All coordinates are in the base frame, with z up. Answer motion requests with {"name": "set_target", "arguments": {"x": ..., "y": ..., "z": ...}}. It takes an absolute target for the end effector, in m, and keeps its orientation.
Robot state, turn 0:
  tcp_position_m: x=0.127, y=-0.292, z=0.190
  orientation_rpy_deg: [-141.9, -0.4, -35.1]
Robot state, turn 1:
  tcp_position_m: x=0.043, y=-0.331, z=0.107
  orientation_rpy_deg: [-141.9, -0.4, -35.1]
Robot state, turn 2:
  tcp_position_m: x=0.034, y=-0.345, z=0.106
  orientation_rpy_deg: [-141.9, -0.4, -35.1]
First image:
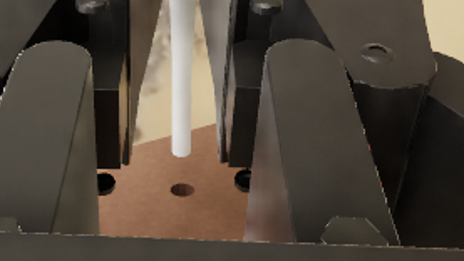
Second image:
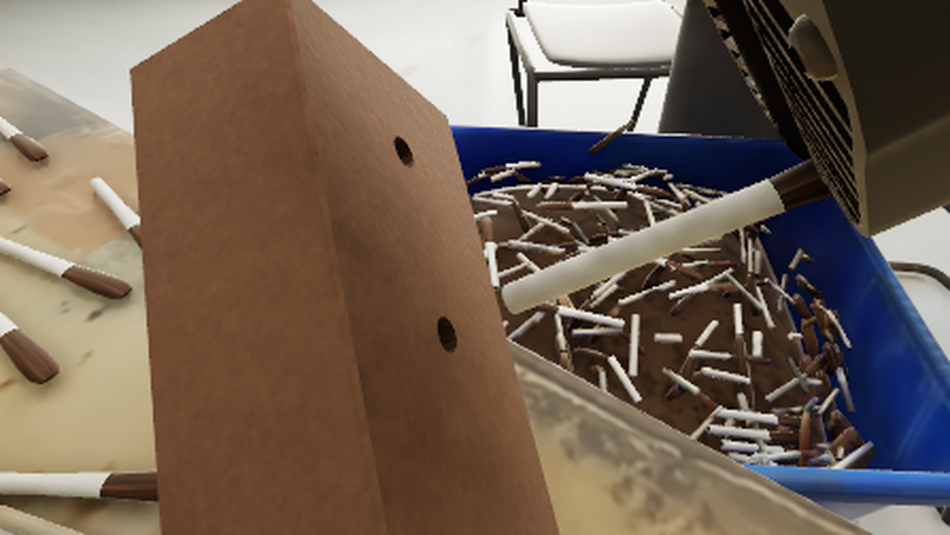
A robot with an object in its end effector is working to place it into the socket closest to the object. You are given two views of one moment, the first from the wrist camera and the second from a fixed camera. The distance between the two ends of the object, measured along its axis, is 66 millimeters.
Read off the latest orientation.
[-141.9, -0.4, -35.1]
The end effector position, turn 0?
x=0.127, y=-0.292, z=0.190
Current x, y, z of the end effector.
x=0.034, y=-0.345, z=0.106
